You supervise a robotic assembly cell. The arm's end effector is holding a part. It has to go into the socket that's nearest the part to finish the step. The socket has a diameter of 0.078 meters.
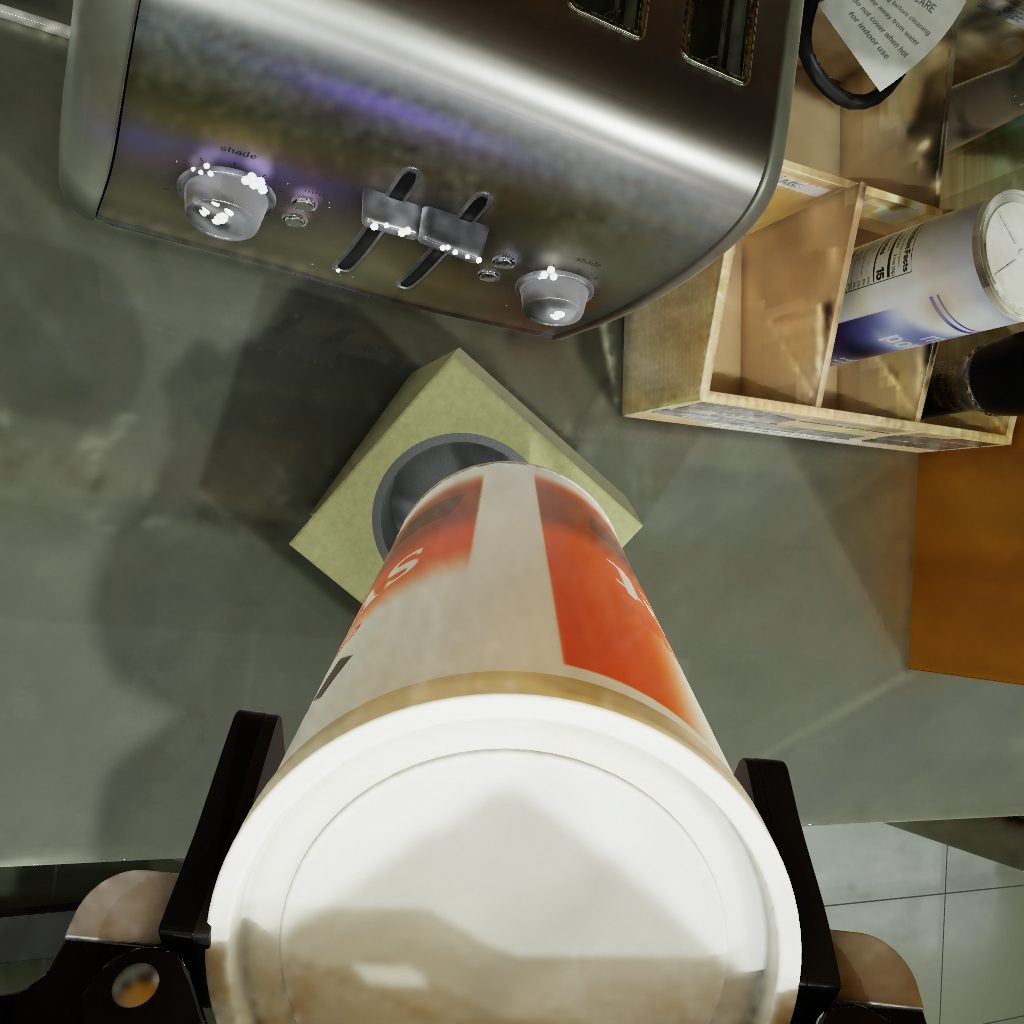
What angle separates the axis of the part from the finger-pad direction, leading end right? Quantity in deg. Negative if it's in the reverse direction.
0

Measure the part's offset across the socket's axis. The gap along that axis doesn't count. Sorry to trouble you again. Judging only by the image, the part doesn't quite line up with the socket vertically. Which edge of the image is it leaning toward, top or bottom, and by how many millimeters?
Top, 17 mm

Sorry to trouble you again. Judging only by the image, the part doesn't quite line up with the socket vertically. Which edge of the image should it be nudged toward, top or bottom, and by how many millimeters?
Bottom, 17 mm

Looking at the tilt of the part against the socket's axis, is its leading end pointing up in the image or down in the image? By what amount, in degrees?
Down, 1 degree
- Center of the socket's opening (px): [461, 521]
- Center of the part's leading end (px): [507, 575]
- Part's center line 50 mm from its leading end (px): [506, 628]
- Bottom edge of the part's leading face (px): [507, 684]
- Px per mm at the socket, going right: 2.1
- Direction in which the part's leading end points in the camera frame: [0.00, -0.22, 0.98]
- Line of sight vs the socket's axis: 15 degrees
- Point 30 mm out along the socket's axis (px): [458, 538]

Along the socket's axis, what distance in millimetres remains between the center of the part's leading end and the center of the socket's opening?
Unclear when looking along the axis: probably 114 to 158 mm. A look from the side would settle it.
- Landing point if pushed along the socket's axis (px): [507, 487]
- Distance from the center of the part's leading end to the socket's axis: 28 mm
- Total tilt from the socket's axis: 1 degree
